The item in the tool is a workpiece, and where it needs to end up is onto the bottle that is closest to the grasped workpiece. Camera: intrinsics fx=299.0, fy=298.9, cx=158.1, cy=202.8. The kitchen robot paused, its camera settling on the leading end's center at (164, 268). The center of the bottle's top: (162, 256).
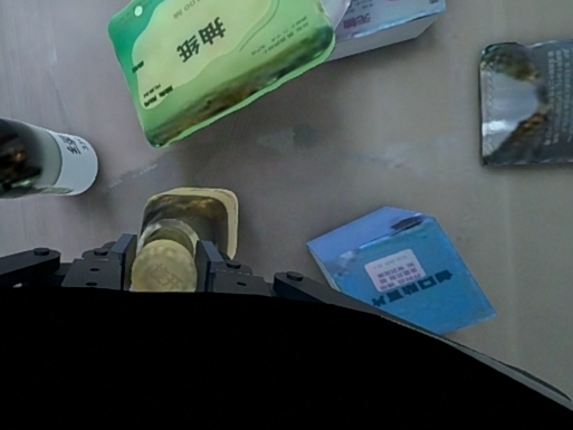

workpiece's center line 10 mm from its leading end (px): (163, 275)
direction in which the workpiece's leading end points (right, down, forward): [0.06, -0.12, 0.99]
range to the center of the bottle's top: 15.4 cm
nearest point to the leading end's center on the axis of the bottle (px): (160, 258)
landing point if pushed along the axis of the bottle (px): (166, 265)
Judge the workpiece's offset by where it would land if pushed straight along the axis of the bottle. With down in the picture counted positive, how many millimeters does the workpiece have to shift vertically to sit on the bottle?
-4.4 mm
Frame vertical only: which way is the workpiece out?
Toward the bottom
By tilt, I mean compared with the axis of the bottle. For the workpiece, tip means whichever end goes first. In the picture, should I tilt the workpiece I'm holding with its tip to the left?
No
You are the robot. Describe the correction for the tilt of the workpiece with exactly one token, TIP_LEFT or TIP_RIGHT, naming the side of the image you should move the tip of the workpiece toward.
TIP_RIGHT
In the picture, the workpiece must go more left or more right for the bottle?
More left
